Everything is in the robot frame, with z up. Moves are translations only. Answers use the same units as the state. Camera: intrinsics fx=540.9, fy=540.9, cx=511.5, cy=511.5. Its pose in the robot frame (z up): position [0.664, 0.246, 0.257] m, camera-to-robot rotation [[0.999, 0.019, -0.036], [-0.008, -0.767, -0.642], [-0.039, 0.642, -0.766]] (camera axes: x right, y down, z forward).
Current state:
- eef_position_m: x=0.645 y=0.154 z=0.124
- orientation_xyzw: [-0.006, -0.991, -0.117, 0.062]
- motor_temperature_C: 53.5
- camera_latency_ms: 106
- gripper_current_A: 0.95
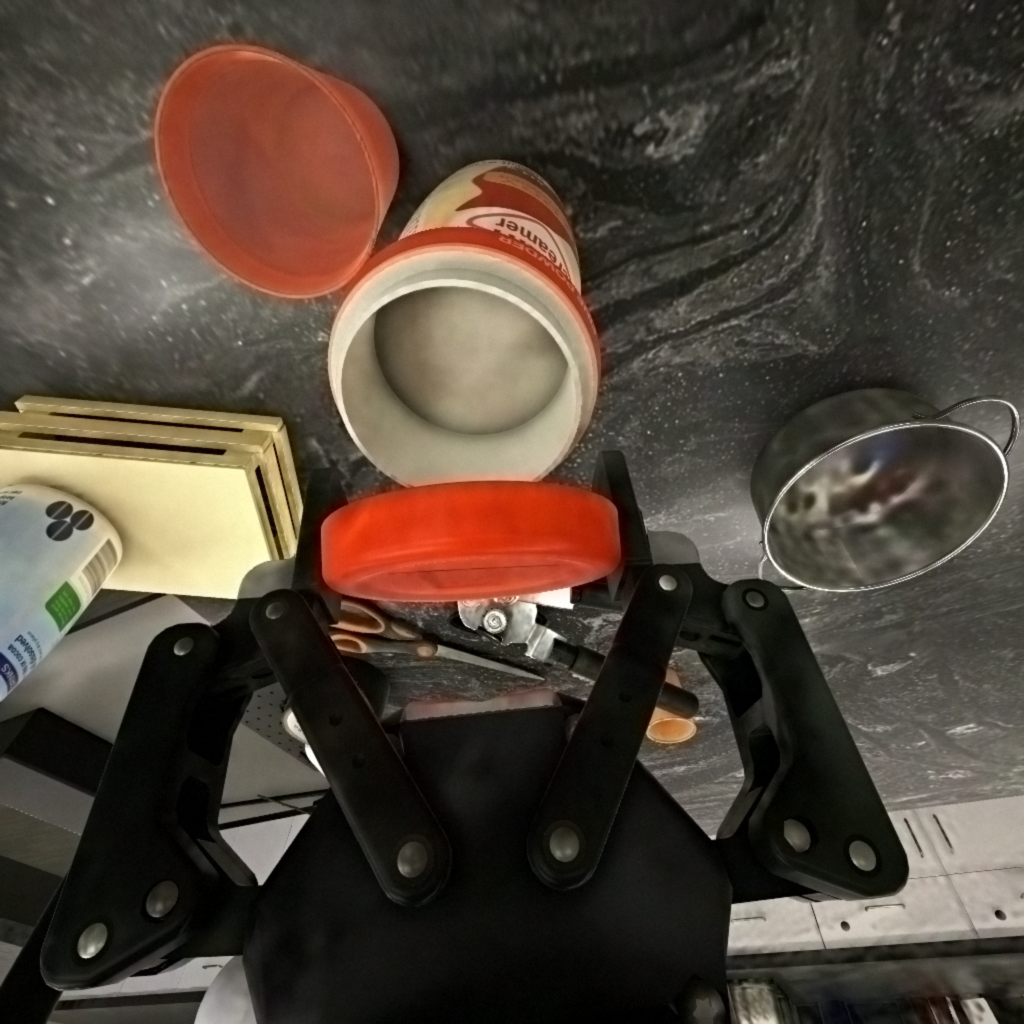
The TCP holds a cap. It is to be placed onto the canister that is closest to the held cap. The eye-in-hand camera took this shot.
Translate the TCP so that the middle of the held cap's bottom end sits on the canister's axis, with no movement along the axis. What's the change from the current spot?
x=-0.005 y=0.023 z=0.000
